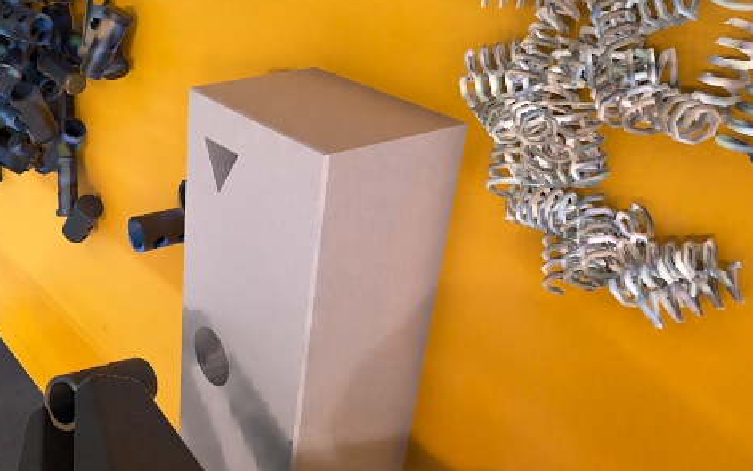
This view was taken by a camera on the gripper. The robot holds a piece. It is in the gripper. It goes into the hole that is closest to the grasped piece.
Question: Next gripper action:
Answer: Tilt the piece's tail end 2° down in the image and 25° farther from the camera, pivoting on its leading end. Move the piece 2.4 mm farther from the camera. Then guide it straight in.
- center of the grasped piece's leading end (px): (139, 381)
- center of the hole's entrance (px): (210, 356)
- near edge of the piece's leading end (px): (157, 375)
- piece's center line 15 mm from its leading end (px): (77, 399)
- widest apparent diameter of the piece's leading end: 50 px
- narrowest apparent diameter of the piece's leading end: 37 px
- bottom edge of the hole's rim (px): (221, 386)
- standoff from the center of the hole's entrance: 15.7 mm
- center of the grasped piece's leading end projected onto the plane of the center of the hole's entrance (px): (217, 355)
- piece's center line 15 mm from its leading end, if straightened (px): (58, 409)
